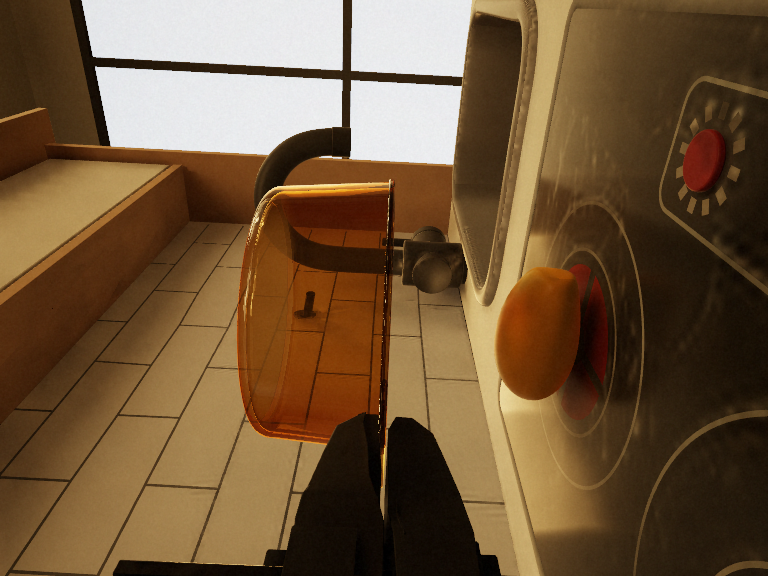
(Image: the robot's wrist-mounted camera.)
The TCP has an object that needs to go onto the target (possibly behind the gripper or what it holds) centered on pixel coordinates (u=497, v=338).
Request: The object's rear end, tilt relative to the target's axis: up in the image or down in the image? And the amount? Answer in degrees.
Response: down, 1°
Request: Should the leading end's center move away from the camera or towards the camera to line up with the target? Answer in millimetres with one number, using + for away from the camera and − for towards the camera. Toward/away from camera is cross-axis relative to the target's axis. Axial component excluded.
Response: 5.2
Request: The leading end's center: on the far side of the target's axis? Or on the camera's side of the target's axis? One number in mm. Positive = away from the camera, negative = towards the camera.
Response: -5.2
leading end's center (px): [388, 315]
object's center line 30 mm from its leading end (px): [294, 311]
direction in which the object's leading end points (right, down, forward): [1.00, 0.04, 0.00]
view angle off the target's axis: 78°
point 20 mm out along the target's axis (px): [436, 335]
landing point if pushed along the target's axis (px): [501, 321]
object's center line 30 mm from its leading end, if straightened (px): [294, 310]
